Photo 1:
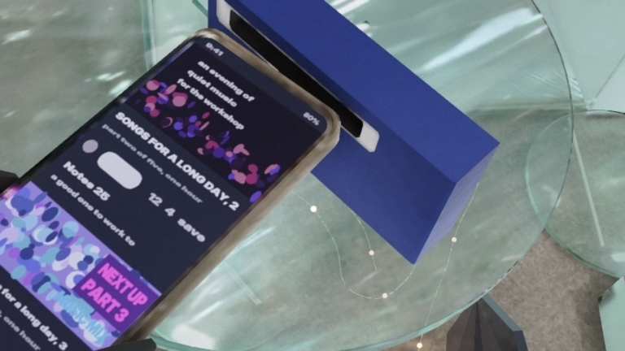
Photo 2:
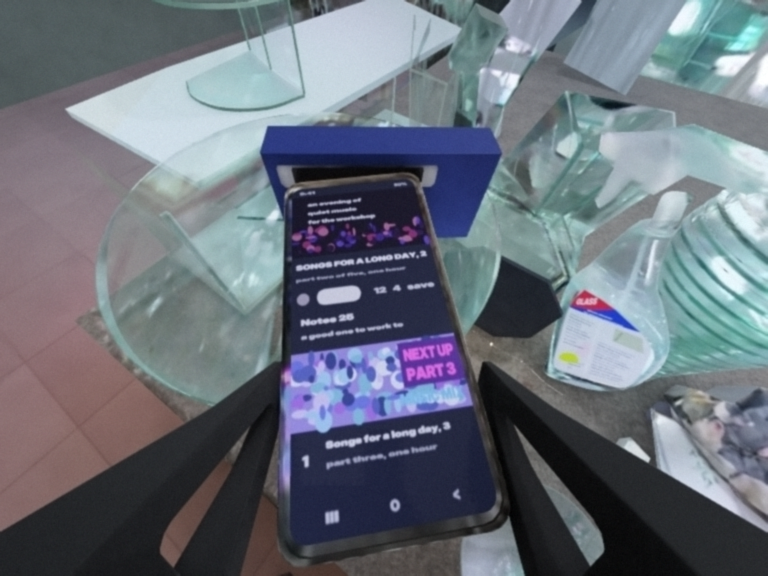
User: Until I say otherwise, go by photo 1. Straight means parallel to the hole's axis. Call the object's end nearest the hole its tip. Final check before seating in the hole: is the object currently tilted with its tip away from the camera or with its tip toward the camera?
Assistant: It is tilted with its tip 2° toward the camera.

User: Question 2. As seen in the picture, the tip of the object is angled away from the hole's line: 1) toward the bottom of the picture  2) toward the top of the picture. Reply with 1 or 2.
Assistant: 2

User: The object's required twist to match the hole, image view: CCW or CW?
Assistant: CW

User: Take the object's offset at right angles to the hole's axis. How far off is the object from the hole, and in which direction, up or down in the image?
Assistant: 3 mm up

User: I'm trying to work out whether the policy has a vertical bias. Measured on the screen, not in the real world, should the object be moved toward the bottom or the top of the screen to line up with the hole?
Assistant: Bottom

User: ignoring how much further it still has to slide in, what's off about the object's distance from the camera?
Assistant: it's too far

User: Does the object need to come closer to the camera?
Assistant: Yes.

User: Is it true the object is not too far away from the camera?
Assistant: No
